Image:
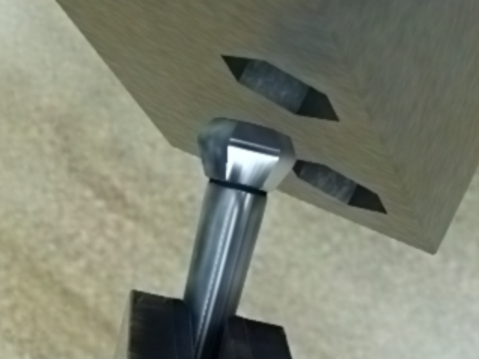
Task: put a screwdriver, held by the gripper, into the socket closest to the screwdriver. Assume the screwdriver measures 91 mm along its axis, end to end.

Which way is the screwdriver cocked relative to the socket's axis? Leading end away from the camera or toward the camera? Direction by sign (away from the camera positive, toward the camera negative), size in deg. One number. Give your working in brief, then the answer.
If it were straight, the screwdriver would be seen about 76° from end-on
It's seen about 86° from end-on
Its back end leans 86 - 76 = 10° away from the camera, so its leading end points toward the camera
So: -10
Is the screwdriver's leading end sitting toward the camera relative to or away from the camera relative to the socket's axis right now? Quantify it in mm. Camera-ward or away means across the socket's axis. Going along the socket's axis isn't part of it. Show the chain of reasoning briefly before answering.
Leading end at (253, 124), socket at (280, 88)
Gap along the axis ≈ 6.9 mm
Pushed straight in, it lands at (278, 75)
Its miss has a component of 10.9 px toward the camera
Scale that way ≈ 2.26 px/mm
Offset = 10.9 / 2.26 = 4.8 mm
So: toward, 4.8 mm
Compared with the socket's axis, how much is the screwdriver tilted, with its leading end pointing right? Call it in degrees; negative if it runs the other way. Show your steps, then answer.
Leading end at (253, 124)
20 mm back along its center line: (213, 287)
If it were straight, that would be at (175, 271)
The difference has a component of 41.9 px right
At about 8.5 px/mm, that's 41.9 / 8.5 = 4.9 mm
Its back end leans asin(4.9 / 20) = 14° that way, so its leading end points left
So: -14
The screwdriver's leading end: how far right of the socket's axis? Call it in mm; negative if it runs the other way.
-0.9
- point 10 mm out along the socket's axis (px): (244, 158)
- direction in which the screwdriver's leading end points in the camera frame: [0.23, -0.97, 0.08]
